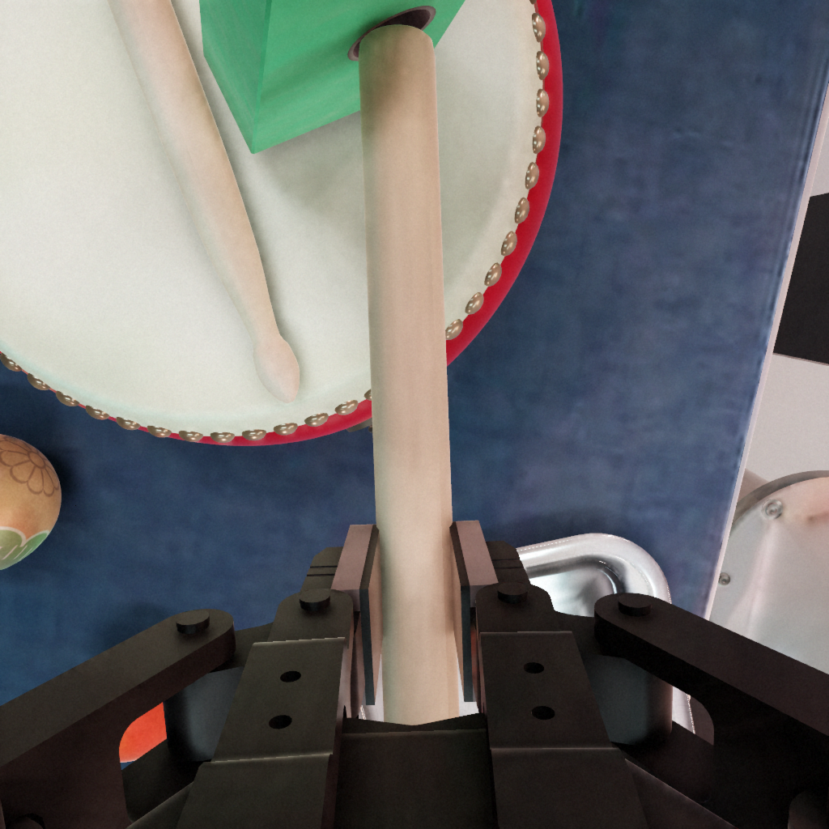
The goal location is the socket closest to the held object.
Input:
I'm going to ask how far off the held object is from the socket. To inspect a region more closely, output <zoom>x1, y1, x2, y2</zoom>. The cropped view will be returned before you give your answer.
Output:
<zoom>240, 0, 620, 380</zoom>
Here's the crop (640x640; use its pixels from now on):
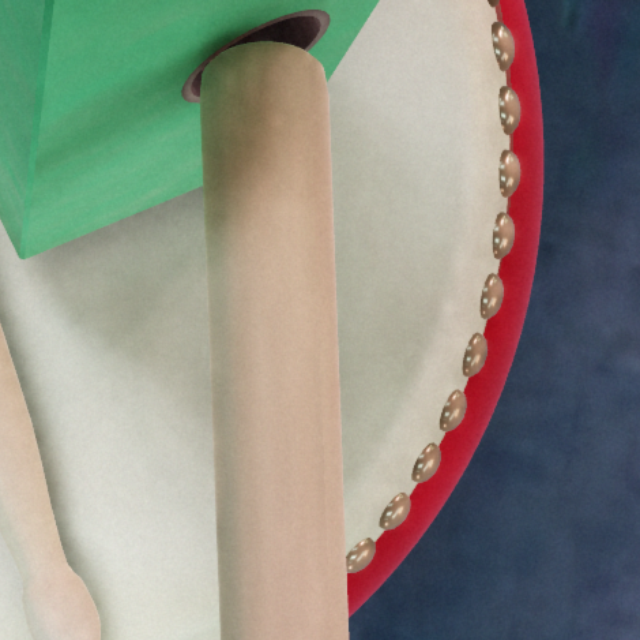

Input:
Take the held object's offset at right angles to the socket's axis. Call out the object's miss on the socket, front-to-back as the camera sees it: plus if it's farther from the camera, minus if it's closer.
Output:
-7 mm

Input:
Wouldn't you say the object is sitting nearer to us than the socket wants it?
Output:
Yes

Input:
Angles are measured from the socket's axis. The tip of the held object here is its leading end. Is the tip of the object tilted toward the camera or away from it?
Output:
away

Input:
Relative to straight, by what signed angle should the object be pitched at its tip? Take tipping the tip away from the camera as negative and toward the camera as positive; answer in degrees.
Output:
+13°
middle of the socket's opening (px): [255, 58]
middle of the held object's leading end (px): [262, 62]
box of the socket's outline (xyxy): [190, 15, 320, 97]
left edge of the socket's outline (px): [191, 93]
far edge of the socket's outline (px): [264, 77]
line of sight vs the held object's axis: 63°
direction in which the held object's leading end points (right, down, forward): [-0.04, -1.00, -0.01]
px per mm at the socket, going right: 7.6
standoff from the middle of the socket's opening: 3 mm
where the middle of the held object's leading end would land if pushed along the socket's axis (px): [253, 39]
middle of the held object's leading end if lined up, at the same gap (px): [264, 79]
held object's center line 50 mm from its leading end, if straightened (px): [420, 425]
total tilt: 25°
